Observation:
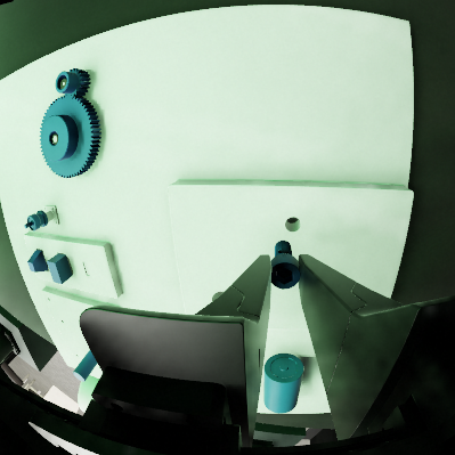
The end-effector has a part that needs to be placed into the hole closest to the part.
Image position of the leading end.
x=282, y=247
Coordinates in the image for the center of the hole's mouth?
x=293, y=224
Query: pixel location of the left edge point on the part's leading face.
x=274, y=248
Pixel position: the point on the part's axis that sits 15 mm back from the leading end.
x=283, y=261
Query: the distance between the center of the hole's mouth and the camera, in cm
14.9 cm
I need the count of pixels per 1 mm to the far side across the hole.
1.6
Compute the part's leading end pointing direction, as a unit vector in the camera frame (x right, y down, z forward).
[0.07, -0.28, 0.96]
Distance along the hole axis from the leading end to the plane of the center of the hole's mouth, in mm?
23.5 mm
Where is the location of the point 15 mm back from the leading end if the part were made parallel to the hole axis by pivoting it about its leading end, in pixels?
x=283, y=262
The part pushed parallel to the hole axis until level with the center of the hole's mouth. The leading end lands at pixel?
x=282, y=229
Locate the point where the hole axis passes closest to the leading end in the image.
x=295, y=241
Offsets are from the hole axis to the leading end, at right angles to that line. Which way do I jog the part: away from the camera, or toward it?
toward
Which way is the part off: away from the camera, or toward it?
away
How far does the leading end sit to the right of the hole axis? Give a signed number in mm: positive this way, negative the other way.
-6.5
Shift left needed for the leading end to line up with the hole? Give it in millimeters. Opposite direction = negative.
-6.5
